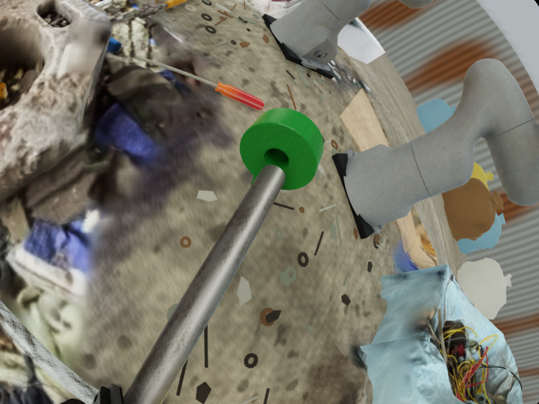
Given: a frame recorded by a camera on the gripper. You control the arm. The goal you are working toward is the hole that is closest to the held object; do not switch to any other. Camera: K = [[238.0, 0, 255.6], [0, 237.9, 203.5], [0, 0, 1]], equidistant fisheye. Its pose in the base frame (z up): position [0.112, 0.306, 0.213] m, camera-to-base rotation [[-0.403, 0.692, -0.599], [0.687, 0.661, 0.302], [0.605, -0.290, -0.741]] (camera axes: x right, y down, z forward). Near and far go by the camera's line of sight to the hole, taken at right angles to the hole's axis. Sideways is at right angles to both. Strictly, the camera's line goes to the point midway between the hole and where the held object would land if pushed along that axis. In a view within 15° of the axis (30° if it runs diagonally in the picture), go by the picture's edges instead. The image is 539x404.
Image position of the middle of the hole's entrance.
(276, 159)

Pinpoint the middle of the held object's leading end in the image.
(274, 173)

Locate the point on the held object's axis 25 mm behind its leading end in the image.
(261, 194)

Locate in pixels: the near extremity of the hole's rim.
(281, 150)

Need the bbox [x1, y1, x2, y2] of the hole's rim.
[264, 148, 289, 170]

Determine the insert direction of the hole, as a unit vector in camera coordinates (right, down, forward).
[0.40, -0.69, 0.60]

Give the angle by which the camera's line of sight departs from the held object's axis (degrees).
51

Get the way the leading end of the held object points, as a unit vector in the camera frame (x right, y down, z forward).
[0.43, -0.74, 0.51]

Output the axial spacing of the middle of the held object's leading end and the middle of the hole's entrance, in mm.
13.6

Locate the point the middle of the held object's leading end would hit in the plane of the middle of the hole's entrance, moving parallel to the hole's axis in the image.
(279, 164)

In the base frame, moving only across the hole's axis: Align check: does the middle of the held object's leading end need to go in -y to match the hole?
yes

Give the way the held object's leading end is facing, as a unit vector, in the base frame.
[-0.99, -0.04, 0.10]

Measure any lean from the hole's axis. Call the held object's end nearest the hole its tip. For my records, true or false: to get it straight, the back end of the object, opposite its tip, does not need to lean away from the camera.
True

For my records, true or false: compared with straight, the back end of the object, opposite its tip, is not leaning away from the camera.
False

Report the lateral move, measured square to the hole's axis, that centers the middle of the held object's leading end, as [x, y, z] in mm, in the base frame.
[0.0, -5.3, 0.9]

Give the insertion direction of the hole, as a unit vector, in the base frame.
[-1.00, 0.00, 0.00]

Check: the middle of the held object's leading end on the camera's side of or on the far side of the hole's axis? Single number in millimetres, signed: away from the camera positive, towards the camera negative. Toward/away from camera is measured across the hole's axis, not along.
2.8

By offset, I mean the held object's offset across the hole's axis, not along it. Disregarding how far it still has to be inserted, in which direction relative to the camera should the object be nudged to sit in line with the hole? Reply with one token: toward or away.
toward
